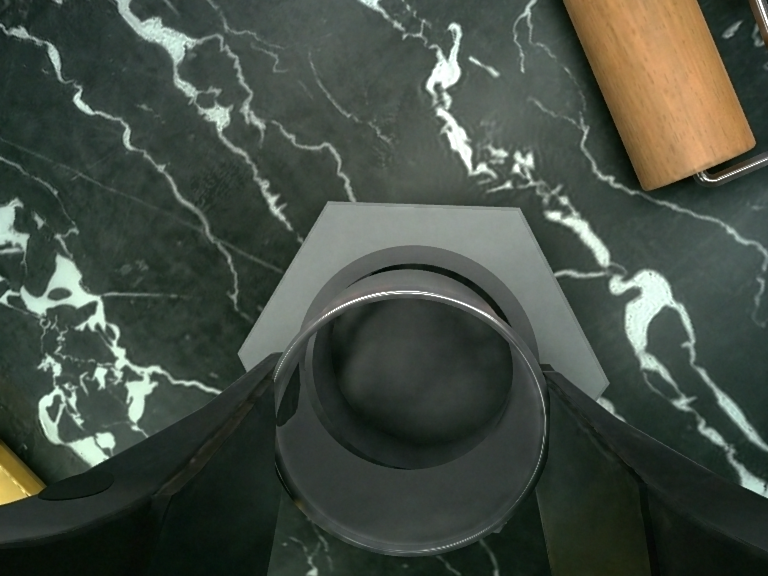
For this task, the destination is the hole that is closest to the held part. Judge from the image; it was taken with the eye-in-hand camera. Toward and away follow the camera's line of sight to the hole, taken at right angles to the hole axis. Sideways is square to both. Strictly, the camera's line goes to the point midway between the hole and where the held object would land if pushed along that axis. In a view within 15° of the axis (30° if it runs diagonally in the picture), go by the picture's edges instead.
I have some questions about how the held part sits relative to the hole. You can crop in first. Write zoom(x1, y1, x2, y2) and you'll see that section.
zoom(300, 160, 680, 540)
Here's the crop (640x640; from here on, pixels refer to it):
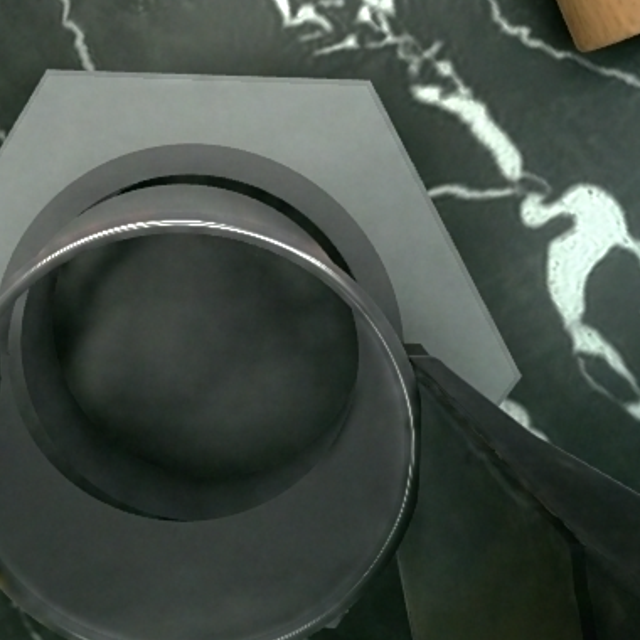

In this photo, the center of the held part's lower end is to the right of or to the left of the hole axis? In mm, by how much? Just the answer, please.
Left, 0.7 mm

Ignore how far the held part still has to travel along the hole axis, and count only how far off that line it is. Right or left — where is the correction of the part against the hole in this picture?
Right

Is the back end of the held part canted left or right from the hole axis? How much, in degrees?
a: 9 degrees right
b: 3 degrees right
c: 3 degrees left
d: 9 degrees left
a

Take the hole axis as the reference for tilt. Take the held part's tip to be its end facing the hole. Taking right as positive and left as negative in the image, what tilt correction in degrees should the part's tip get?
9°

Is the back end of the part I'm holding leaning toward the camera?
No.

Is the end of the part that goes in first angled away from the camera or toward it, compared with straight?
toward
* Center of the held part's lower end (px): (181,359)
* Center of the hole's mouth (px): (191,350)
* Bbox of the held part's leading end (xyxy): [6, 184, 360, 523]
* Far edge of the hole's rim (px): (113,497)
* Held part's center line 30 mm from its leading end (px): (180,437)
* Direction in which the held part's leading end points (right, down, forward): [0.05, -0.19, 0.98]
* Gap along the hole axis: 7.9 mm
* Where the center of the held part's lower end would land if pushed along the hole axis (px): (187,348)
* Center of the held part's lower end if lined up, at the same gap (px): (185,362)
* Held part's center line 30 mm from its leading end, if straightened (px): (151,415)
